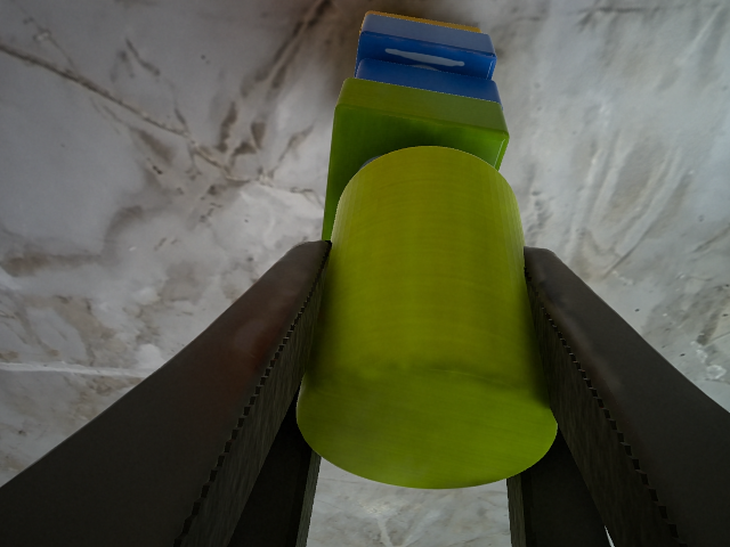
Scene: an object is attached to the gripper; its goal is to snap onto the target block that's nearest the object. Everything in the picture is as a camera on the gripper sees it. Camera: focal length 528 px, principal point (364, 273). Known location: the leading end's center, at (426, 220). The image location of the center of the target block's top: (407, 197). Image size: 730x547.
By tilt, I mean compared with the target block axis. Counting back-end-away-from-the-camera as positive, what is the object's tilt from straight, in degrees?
5.0 degrees
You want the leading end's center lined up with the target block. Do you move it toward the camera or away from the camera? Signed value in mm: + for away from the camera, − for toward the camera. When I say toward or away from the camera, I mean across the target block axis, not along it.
1.7
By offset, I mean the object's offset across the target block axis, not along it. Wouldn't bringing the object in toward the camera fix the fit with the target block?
No
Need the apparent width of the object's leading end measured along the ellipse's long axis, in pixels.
181
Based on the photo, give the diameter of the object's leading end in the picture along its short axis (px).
140
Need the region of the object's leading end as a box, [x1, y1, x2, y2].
[337, 142, 518, 282]
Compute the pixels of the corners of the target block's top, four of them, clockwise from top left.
(333, 106), (511, 134), (466, 271), (321, 249)
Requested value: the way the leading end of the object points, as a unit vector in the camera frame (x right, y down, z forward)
[0.09, -0.71, 0.70]
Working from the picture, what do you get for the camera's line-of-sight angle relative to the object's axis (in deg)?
39.3
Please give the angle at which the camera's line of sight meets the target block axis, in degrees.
31.8
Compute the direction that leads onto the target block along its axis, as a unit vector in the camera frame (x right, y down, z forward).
[0.09, -0.64, 0.76]
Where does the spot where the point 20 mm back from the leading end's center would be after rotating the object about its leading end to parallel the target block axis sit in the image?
(425, 307)
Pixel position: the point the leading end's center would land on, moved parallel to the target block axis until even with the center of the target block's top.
(426, 188)
